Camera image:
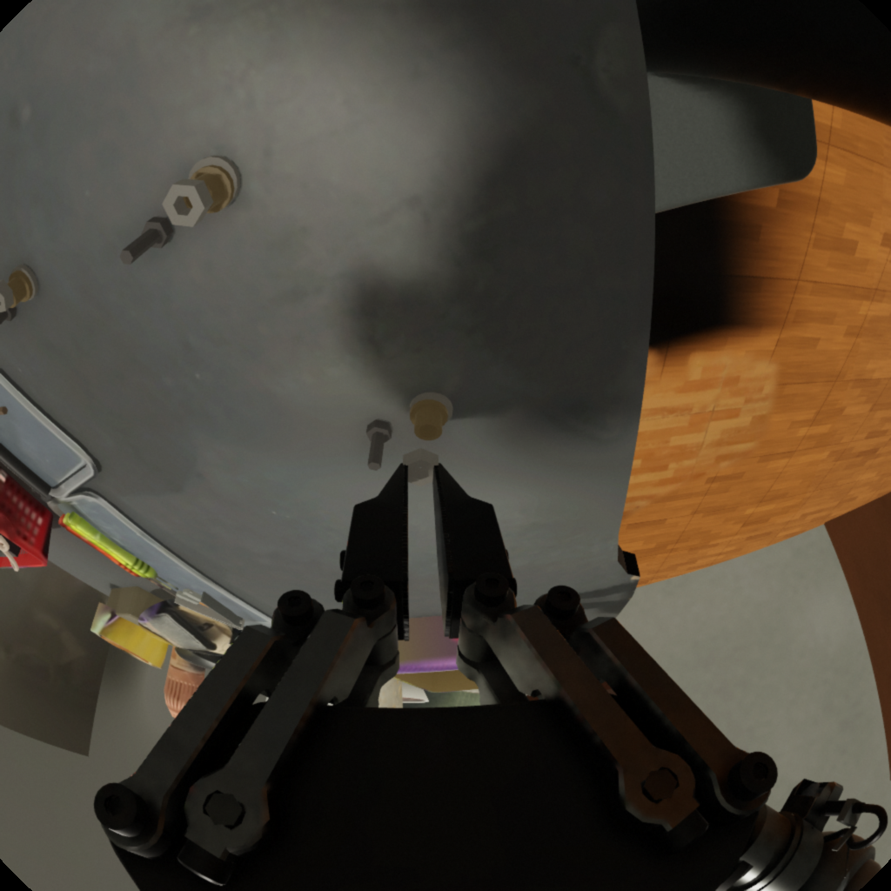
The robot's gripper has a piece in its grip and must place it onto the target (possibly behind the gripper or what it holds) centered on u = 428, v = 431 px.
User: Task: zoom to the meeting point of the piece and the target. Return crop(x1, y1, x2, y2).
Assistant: crop(360, 390, 460, 490)
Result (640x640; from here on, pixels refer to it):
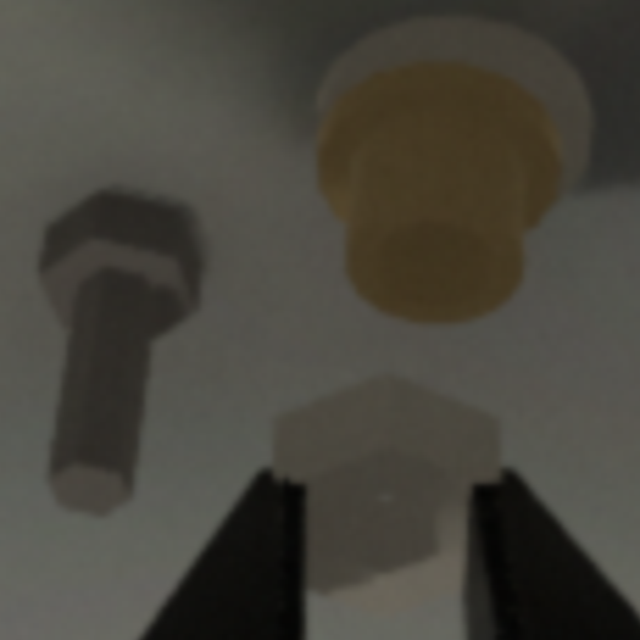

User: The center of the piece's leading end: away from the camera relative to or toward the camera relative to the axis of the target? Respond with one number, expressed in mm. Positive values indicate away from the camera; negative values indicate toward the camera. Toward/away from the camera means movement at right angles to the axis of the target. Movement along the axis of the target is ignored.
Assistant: -2

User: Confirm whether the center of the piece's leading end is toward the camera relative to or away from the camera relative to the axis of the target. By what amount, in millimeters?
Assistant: Toward, 2 mm

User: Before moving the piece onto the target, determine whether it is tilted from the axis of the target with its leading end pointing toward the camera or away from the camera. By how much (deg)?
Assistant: Away, 4 degrees

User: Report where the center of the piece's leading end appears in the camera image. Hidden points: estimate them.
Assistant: [384, 461]

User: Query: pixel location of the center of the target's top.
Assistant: [435, 265]

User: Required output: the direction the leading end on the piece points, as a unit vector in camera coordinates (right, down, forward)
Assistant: [-0.06, -0.71, 0.70]

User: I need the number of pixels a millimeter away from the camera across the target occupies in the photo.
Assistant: 12.3

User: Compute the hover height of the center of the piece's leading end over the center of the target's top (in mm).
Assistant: 15 mm

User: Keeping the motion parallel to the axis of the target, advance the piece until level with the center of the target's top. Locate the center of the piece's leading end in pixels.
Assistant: [396, 243]

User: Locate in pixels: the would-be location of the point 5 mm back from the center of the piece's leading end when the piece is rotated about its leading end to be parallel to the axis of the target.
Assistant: [380, 540]
